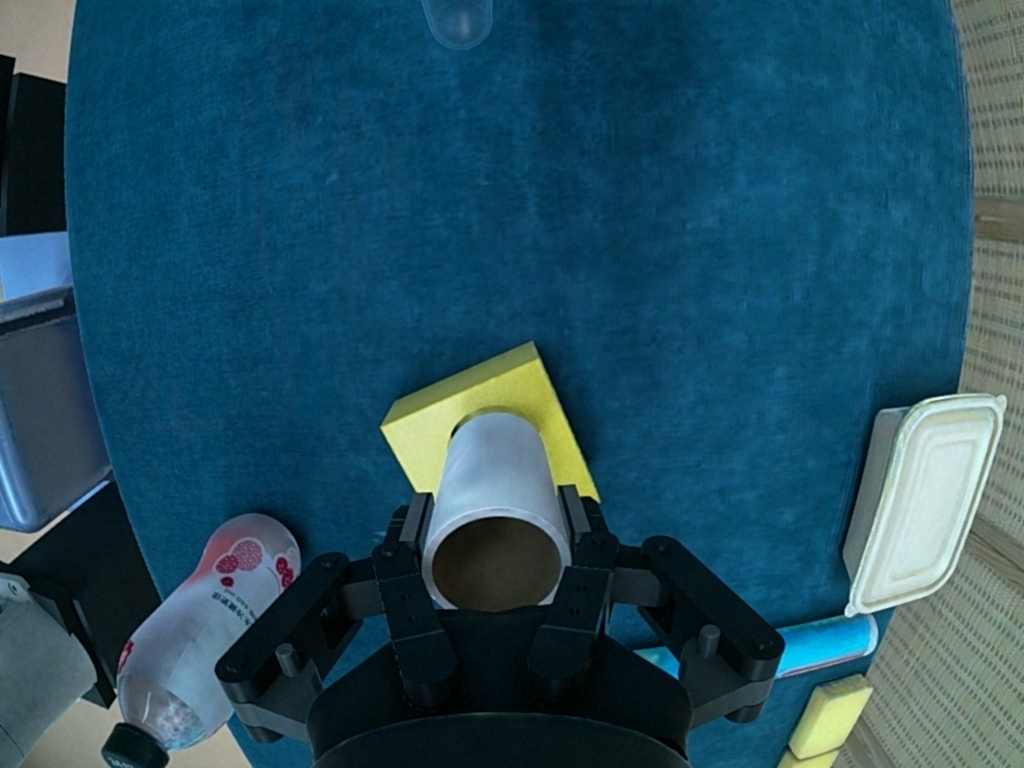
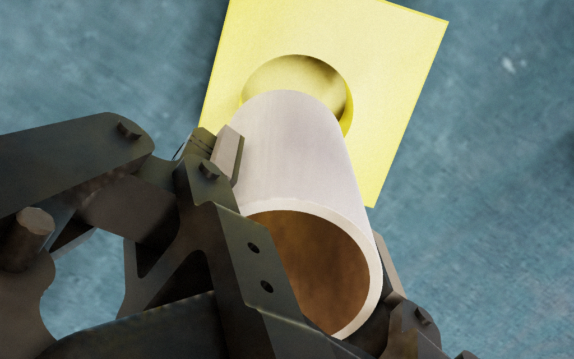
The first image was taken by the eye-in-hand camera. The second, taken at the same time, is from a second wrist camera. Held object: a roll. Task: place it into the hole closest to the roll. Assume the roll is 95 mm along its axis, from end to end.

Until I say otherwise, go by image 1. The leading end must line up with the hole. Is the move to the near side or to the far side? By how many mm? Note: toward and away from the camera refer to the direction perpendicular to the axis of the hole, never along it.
Far side, 9 mm
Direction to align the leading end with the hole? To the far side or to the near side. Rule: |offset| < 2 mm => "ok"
Far side
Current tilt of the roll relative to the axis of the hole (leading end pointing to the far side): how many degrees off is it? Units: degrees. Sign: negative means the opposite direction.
2
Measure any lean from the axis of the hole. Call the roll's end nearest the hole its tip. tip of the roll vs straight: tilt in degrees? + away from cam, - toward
+2°
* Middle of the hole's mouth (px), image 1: (495, 449)
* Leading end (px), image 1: (496, 457)
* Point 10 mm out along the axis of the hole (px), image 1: (495, 457)
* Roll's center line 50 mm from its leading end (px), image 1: (496, 505)
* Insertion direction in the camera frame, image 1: [-0.03, -0.28, 0.96]
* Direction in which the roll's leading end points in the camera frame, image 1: [-0.03, -0.24, 0.97]
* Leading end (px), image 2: (285, 144)
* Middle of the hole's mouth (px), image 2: (296, 110)
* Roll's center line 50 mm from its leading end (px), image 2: (285, 198)
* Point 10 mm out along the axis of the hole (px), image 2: (297, 116)
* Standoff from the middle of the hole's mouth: 30 mm
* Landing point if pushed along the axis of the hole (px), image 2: (283, 123)
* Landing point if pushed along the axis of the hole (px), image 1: (496, 434)
